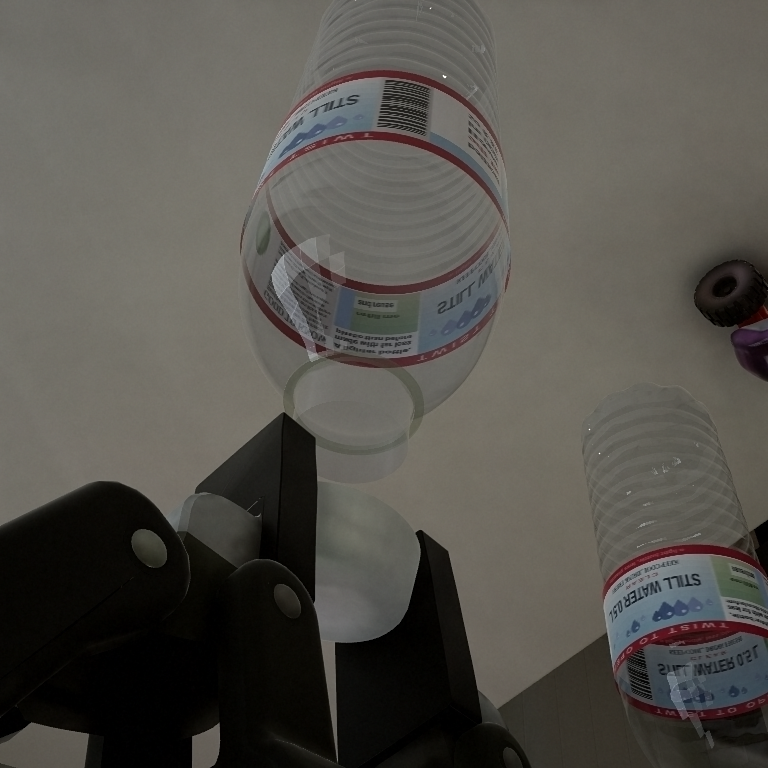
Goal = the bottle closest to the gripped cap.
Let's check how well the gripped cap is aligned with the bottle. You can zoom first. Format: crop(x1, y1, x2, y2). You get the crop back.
crop(200, 310, 630, 740)
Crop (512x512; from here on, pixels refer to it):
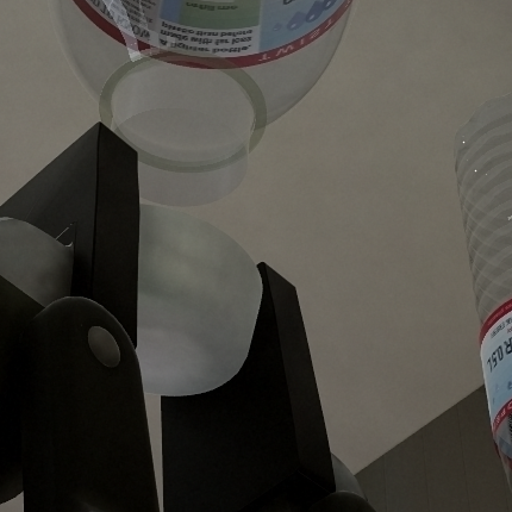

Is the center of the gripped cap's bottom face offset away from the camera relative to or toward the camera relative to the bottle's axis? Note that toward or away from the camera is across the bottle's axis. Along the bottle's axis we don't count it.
Toward

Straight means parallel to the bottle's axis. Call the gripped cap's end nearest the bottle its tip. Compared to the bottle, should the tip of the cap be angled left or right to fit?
Left.

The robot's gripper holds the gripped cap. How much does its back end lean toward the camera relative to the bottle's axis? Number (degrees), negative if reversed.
-2

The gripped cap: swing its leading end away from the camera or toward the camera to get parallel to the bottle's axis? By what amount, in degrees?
Away, 2 degrees

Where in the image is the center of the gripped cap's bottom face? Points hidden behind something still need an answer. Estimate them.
[160, 270]

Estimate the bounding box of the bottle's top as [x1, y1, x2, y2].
[106, 108, 247, 206]

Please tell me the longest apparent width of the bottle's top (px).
142 px

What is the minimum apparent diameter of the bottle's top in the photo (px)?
98 px

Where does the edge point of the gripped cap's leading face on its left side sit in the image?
[59, 246]

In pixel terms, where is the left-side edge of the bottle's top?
[105, 150]

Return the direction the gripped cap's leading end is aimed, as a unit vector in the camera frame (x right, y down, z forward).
[0.19, -0.68, 0.71]

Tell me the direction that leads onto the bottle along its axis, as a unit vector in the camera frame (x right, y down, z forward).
[0.06, -0.67, 0.74]

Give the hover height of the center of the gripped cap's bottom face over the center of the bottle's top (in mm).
24.9 mm

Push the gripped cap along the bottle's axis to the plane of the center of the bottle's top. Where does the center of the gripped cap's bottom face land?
[177, 140]
